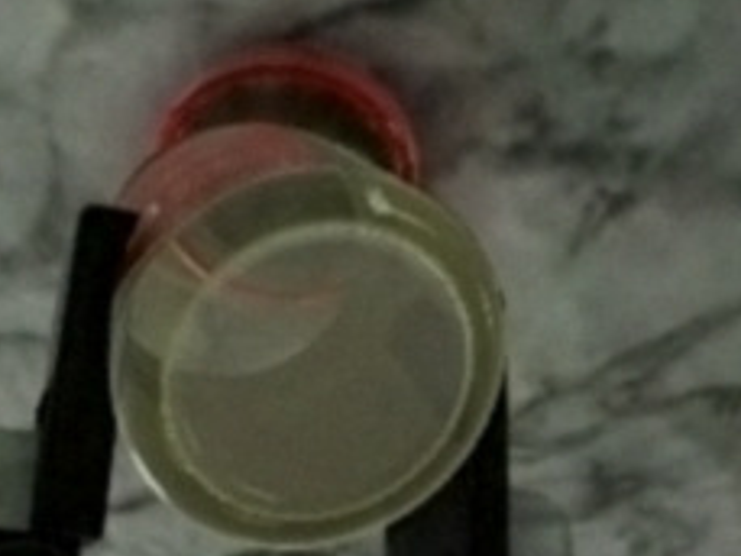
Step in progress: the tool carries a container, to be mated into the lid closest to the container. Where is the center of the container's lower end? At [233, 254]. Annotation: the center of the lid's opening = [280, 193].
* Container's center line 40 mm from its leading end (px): [303, 354]
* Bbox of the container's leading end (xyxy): [102, 124, 358, 374]
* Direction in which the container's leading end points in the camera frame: [-0.27, -0.33, 0.90]
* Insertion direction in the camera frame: [0.09, -0.53, 0.84]
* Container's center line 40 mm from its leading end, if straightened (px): [178, 421]
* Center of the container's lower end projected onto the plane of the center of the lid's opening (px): [247, 213]
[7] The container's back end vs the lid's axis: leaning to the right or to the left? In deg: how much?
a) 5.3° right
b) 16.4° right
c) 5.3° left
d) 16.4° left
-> b
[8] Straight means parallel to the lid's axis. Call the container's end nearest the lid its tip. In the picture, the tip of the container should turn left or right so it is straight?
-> right
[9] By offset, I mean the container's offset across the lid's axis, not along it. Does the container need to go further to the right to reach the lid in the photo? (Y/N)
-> Y
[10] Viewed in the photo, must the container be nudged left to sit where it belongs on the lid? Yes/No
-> No
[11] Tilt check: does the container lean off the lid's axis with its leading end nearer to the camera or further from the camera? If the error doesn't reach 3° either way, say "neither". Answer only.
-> Further
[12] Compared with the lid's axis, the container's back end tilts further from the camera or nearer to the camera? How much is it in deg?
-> Nearer, 18.1°
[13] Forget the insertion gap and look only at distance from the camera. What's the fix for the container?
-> Move it toward the camera.
